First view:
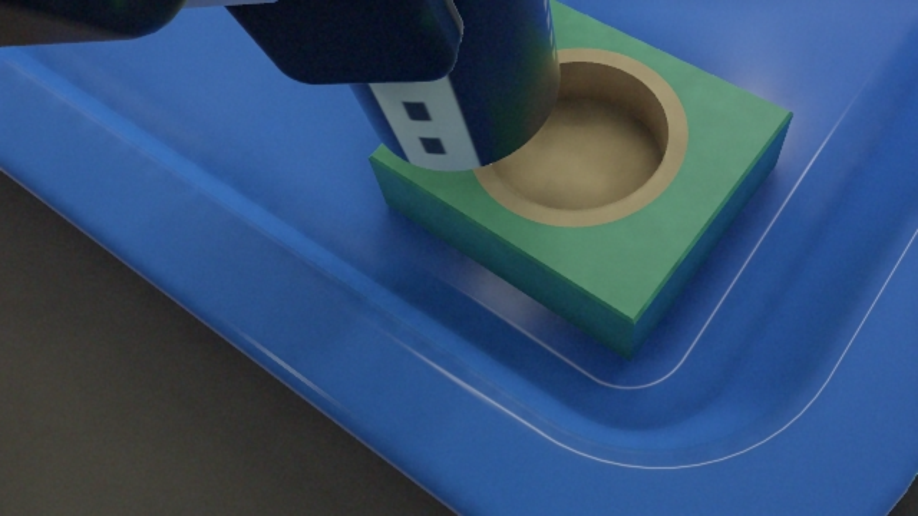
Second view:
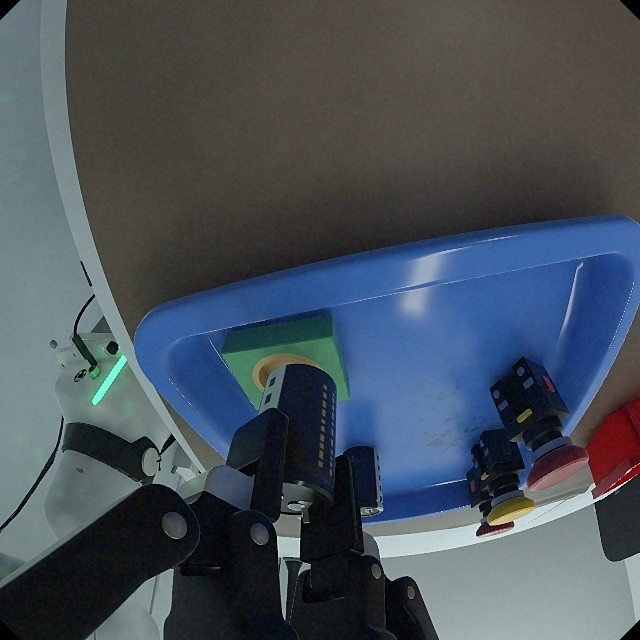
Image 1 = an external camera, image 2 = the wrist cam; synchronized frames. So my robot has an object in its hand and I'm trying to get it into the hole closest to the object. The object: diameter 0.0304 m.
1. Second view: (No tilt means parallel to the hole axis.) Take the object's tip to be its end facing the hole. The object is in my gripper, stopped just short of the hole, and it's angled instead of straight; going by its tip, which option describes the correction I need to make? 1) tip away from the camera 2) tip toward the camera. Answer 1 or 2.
2

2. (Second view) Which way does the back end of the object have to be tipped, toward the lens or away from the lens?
Away from the lens

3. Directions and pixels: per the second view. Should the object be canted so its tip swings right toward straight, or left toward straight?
Left

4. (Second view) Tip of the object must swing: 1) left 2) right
1

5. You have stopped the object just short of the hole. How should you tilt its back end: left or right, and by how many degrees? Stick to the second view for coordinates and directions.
Right, 2.6°

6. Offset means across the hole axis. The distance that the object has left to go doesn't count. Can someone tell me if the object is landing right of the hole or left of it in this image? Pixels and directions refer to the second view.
It's landing right of it.

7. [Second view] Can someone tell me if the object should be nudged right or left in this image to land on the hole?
It should be nudged left.

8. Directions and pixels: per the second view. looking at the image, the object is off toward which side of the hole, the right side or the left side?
the right side

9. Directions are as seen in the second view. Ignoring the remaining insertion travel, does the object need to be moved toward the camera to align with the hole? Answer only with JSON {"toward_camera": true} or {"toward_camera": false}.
{"toward_camera": false}

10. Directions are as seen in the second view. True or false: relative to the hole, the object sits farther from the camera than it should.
False
